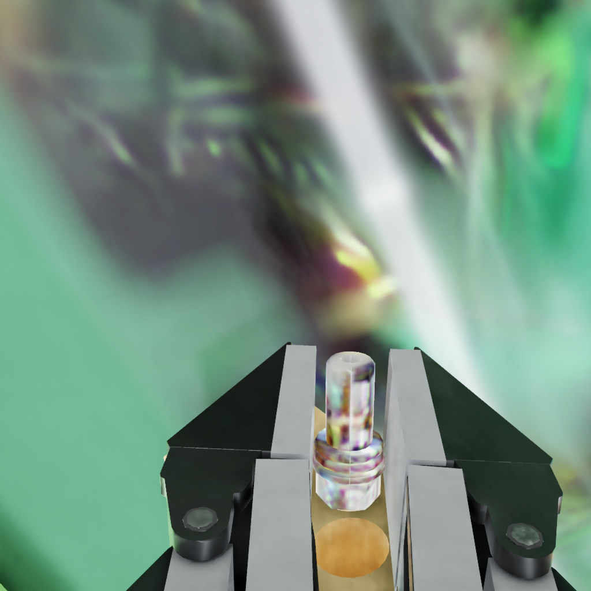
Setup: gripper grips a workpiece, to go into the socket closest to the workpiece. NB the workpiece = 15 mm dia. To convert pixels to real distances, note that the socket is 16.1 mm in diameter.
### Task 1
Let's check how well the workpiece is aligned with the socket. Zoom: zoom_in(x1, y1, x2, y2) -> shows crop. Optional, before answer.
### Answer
zoom_in(180, 261, 510, 591)
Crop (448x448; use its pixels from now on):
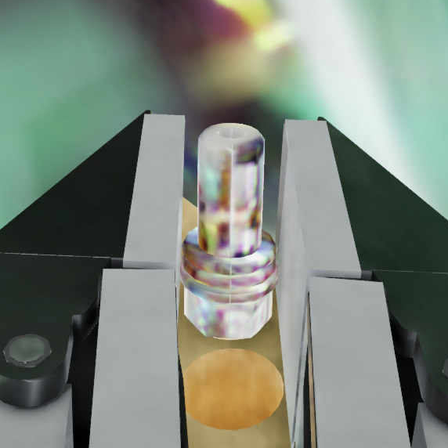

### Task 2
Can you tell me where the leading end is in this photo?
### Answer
[227, 319]

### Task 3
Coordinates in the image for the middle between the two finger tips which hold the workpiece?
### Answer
[230, 199]

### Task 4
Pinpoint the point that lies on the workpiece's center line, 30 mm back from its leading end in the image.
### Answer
[231, 139]

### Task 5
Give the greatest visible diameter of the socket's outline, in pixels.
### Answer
105 px

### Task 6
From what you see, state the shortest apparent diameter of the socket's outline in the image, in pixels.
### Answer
82 px

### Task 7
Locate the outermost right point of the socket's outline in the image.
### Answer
[283, 383]

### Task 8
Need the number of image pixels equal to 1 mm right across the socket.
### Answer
6.5

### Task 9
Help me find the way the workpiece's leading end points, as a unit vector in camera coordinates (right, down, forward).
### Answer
[0.00, 0.96, 0.29]

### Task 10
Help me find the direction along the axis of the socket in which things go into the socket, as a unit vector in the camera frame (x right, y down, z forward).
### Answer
[0.10, 0.89, 0.45]

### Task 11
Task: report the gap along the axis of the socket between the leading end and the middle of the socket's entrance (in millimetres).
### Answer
9.5 mm

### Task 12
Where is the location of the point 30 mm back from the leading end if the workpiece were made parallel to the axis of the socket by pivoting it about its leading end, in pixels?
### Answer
[214, 157]

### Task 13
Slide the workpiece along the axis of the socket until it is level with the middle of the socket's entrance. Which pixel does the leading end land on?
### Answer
[231, 364]

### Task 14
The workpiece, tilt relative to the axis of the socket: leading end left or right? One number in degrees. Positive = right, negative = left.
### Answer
-5

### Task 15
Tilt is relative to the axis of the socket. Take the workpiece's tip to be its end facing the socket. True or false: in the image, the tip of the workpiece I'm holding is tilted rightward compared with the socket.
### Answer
False

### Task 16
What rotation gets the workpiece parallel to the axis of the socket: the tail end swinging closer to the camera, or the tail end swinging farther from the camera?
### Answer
Closer

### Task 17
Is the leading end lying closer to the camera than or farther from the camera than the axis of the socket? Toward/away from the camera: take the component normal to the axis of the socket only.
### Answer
Farther

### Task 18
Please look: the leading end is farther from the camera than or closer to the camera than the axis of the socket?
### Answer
Farther
